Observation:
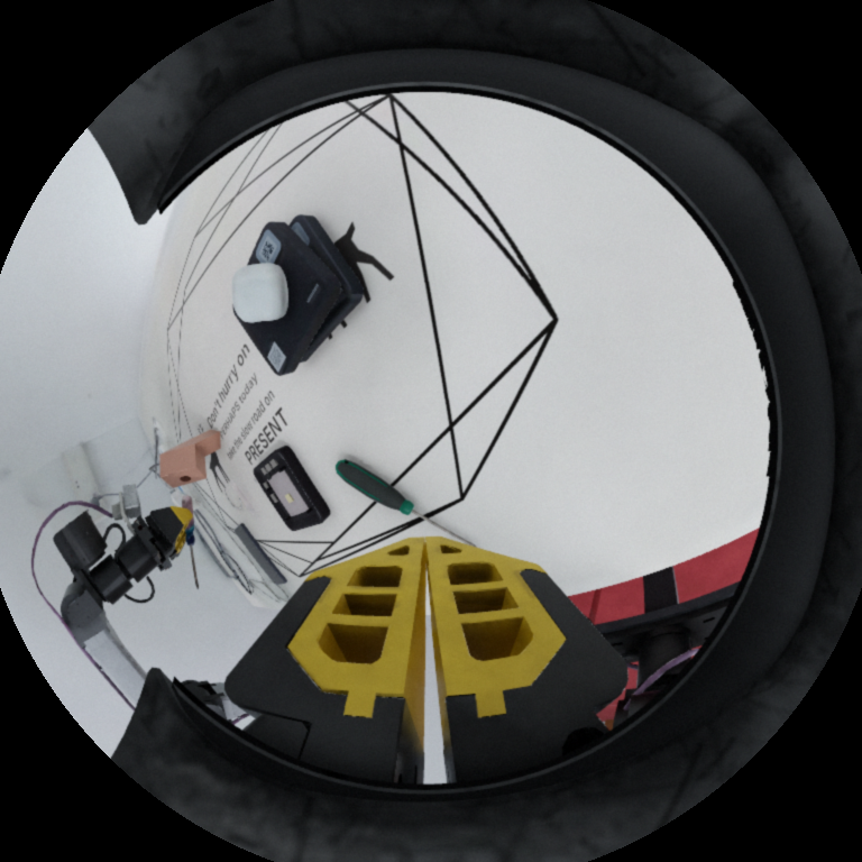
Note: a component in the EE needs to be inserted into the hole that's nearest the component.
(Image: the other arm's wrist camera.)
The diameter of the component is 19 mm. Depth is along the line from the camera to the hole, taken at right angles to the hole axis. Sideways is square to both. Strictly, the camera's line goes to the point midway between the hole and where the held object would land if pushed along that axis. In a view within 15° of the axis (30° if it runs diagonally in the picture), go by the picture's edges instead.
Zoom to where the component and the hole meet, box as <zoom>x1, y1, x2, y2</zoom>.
<zoom>130, 450, 250, 570</zoom>
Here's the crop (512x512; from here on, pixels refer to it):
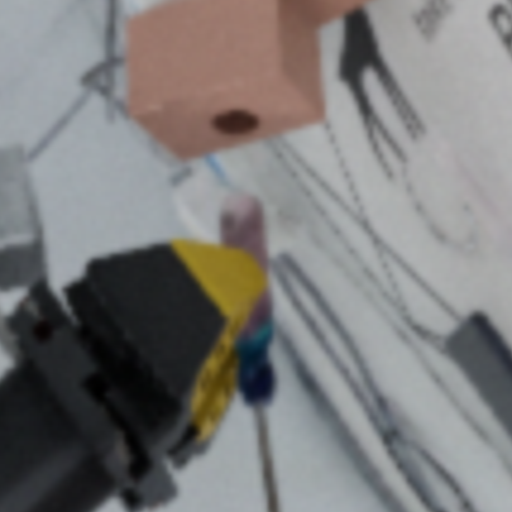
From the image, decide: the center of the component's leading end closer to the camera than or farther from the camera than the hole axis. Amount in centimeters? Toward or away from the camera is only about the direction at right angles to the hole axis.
Hard to tell from this view: probably between 0.00 cm and 1.70 cm farther. I'd look again from closer, or from another side.
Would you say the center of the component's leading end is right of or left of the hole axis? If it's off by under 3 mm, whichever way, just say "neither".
neither
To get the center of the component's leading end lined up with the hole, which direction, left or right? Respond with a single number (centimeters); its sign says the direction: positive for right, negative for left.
0.04
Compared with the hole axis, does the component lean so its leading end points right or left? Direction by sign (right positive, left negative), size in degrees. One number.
2.6
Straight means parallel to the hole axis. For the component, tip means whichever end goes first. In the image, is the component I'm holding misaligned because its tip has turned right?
Yes
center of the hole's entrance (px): [236, 122]
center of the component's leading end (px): [241, 198]
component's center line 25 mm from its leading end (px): [244, 258]
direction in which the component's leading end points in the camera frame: [-0.39, -0.80, 0.46]
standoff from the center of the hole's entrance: 3.05 cm
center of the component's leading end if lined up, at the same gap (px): [241, 193]
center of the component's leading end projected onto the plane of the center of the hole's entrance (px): [235, 128]
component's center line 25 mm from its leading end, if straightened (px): [247, 259]
